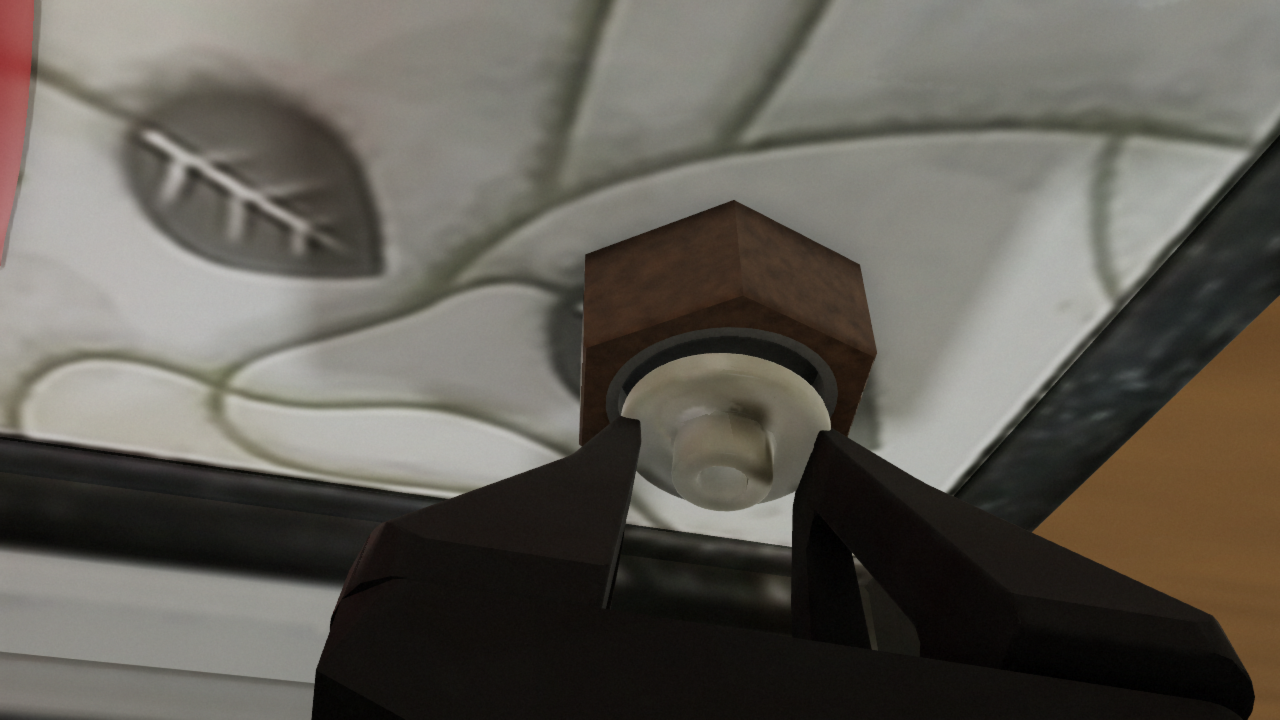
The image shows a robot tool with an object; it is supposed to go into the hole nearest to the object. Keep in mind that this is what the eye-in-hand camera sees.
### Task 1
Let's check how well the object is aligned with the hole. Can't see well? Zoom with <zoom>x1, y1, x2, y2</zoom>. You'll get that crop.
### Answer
<zoom>520, 120, 950, 550</zoom>
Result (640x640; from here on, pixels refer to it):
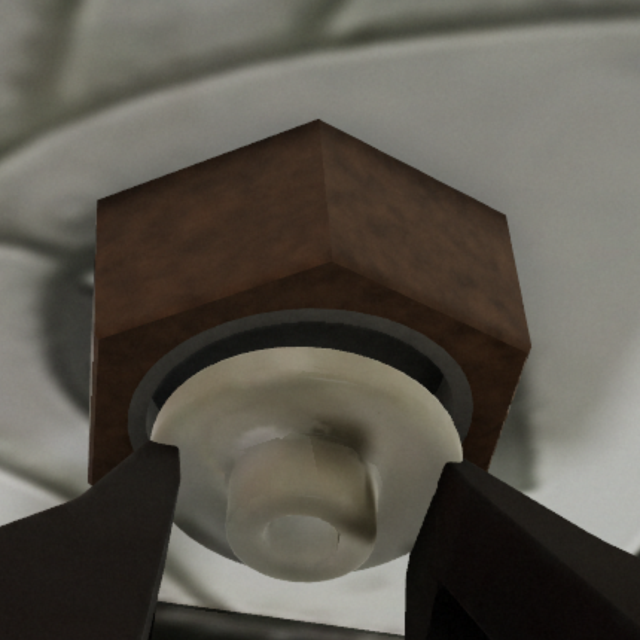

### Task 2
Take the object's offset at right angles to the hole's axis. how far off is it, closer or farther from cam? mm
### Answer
closer, 4.5 mm

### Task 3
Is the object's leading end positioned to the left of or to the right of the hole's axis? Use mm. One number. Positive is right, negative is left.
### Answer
0.4

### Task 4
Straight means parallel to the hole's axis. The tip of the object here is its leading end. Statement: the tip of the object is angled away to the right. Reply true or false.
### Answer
true

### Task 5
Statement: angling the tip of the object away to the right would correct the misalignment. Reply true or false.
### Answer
false

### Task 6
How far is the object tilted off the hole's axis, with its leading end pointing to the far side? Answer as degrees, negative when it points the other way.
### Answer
5.1

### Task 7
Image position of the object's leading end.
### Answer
(305,449)

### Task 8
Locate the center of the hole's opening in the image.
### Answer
(299,422)

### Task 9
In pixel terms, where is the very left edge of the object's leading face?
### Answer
(152,449)

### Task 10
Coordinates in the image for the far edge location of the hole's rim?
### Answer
(306,509)

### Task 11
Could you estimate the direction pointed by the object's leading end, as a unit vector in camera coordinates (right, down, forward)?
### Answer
[0.09, -0.71, 0.70]

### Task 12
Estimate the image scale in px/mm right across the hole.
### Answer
9.9

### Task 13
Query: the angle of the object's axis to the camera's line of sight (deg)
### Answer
48.6

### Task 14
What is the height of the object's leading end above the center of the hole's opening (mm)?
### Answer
6.8

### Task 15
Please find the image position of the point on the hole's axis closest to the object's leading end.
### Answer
(303,477)

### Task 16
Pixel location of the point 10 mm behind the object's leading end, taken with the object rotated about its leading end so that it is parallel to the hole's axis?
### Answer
(312,536)

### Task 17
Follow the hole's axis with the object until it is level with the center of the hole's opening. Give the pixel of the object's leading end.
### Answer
(301,394)

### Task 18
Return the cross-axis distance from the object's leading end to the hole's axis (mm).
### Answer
4.6
